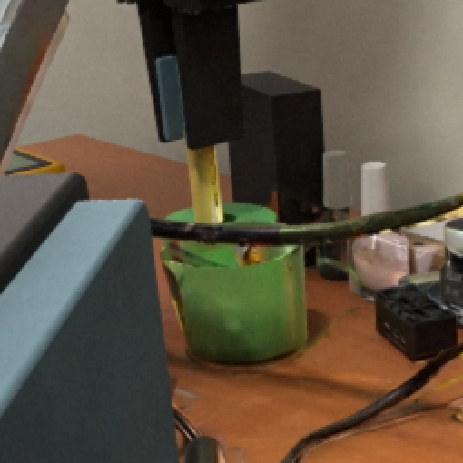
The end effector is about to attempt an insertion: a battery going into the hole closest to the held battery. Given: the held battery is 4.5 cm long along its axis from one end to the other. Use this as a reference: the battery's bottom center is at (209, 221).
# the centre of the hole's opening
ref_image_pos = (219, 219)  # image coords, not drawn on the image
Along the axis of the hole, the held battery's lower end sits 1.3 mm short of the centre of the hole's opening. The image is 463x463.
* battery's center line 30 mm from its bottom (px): (201, 160)
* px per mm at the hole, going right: 2.1
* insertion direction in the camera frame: [0.03, 0.91, 0.41]
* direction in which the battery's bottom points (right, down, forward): [0.04, 0.91, 0.41]
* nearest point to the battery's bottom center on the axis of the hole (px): (219, 216)
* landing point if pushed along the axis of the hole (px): (209, 223)
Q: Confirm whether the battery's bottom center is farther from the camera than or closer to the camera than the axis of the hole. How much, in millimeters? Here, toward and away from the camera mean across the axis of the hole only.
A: Can't tell exactly from this view: somewhere between 9.0 mm closer and 5.0 mm farther. I'd look again from closer, or from another side.
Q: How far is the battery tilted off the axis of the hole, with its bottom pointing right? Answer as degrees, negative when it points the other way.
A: 1
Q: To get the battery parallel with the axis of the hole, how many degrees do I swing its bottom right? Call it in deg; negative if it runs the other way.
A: -1
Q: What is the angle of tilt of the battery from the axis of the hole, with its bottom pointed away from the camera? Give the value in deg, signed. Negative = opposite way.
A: 0
